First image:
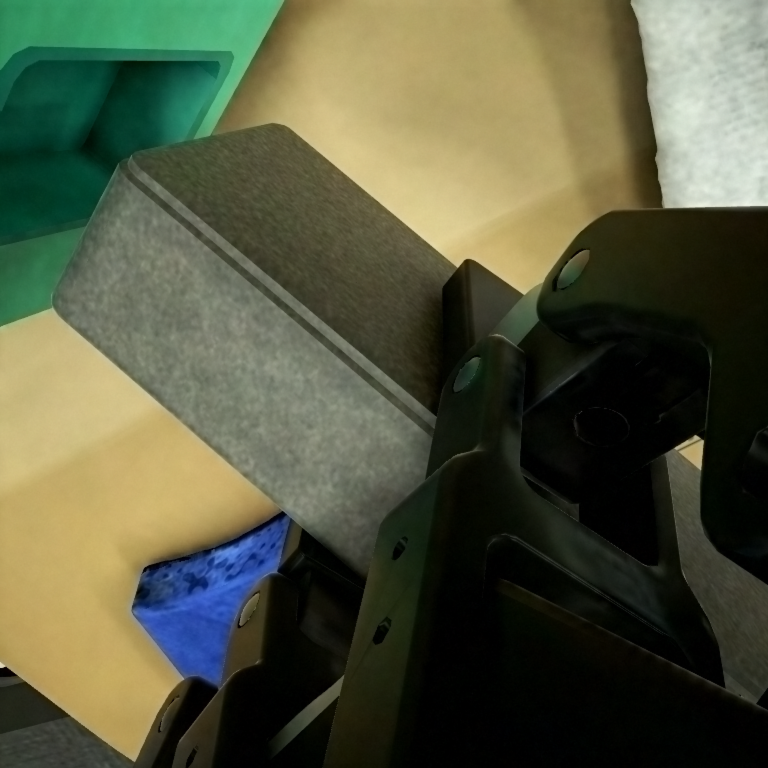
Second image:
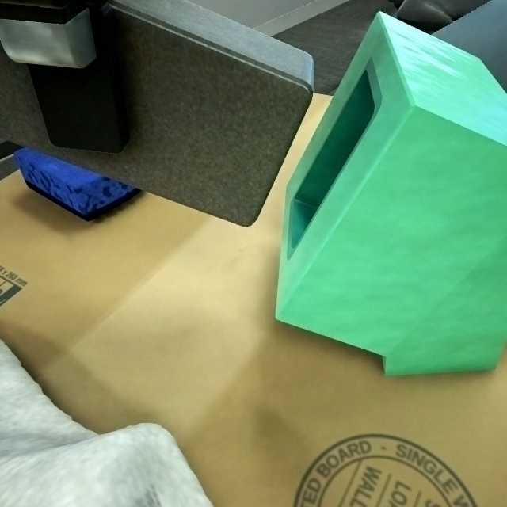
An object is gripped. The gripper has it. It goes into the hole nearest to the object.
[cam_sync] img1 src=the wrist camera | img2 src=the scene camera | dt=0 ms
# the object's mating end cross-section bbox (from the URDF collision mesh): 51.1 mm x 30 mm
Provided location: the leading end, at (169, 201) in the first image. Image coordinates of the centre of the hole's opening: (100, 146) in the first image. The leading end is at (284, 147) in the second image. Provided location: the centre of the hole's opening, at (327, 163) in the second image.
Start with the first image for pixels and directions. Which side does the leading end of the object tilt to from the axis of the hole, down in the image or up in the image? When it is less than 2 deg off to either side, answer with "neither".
neither
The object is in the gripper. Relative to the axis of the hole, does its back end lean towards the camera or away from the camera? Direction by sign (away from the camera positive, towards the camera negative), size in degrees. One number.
2
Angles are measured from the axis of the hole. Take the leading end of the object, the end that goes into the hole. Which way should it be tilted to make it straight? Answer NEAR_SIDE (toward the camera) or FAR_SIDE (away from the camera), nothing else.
FAR_SIDE
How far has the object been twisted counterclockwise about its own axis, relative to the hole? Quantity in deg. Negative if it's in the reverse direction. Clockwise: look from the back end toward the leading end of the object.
1
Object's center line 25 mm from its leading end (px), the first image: (285, 297)
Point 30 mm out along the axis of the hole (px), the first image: (237, 259)
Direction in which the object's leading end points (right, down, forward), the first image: [-0.77, -0.64, 0.03]
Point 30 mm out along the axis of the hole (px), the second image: (240, 128)
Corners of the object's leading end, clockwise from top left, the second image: (317, 58), (316, 93), (253, 231), (261, 184)
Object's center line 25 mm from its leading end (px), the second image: (209, 118)
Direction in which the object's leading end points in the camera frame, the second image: [0.93, 0.33, 0.14]
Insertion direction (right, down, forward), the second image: [0.93, 0.33, 0.17]
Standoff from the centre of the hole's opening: 15 mm
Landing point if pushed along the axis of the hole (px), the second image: (326, 164)
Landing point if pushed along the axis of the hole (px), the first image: (101, 145)
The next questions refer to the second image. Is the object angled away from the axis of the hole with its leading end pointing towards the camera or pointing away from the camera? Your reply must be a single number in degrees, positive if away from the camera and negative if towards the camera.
-1
